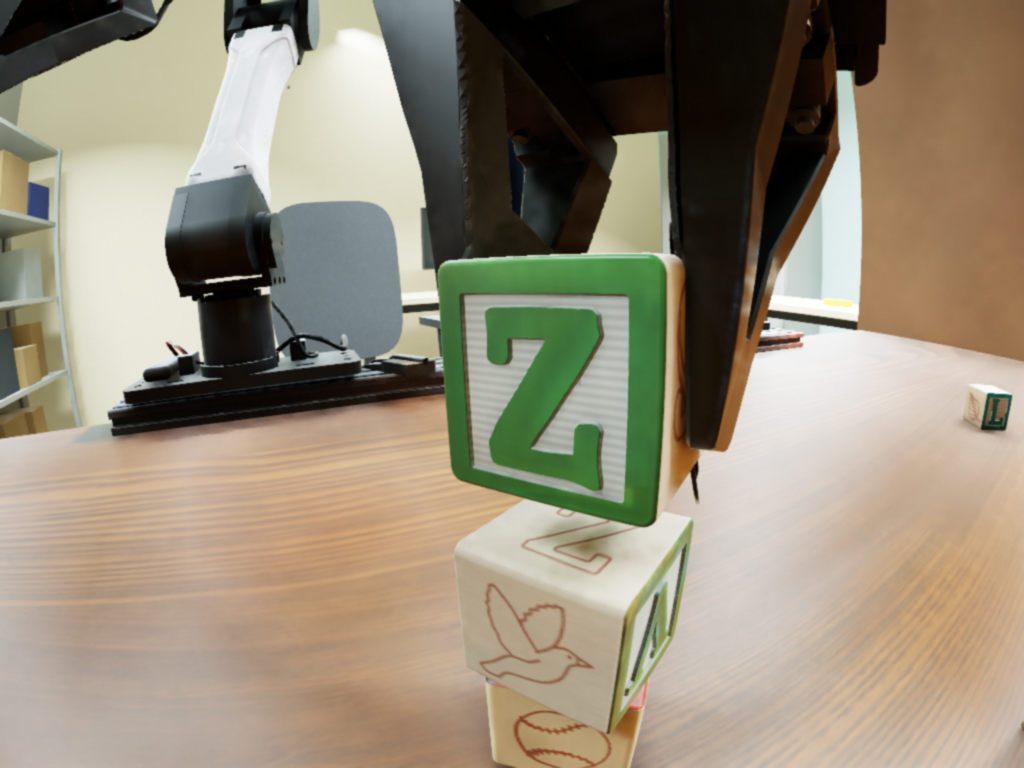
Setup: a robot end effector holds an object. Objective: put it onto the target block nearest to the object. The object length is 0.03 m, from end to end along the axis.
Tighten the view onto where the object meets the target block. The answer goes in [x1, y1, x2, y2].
[280, 140, 880, 740]
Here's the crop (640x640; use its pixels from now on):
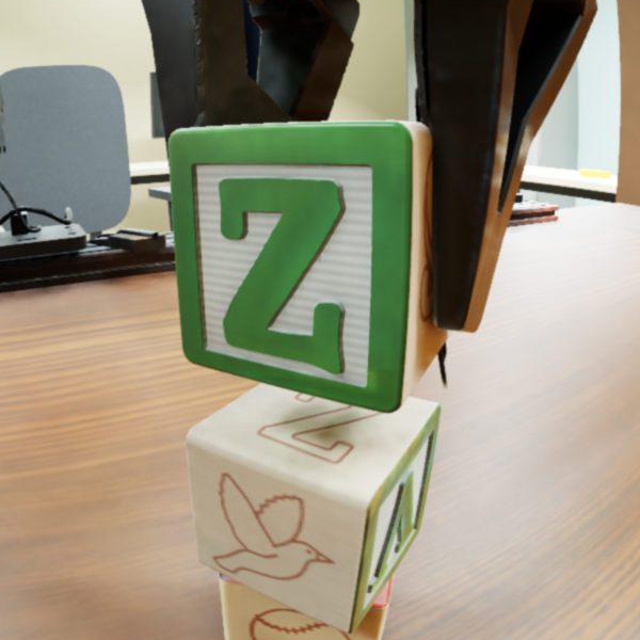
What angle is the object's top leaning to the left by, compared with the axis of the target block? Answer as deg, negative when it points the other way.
0.7
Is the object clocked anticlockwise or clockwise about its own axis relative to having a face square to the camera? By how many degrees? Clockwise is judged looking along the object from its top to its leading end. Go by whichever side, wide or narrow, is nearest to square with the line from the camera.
Clockwise, 25.0°
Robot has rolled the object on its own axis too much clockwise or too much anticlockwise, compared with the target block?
anticlockwise
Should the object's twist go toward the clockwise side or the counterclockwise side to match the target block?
clockwise
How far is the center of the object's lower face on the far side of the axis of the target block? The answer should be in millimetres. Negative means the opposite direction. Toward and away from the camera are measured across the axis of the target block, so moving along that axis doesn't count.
-2.1
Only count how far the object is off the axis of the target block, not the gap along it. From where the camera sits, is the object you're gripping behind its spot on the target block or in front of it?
In front
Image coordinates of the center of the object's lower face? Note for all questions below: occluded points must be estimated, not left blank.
[333, 345]
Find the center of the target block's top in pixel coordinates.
[321, 417]
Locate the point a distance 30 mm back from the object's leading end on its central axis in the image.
[332, 127]
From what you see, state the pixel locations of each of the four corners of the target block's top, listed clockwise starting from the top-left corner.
[182, 430], [287, 362], [443, 400], [372, 501]
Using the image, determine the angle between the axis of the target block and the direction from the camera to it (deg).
59.3°
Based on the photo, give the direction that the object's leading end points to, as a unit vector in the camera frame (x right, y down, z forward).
[0.04, 0.97, 0.24]
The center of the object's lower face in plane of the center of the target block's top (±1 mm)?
No
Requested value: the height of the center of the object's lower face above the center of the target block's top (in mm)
13.2 mm
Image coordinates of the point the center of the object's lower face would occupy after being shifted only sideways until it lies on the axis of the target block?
[323, 339]
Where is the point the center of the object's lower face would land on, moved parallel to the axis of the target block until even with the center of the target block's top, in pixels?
[329, 425]
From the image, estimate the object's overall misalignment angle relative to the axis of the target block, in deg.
0.9°
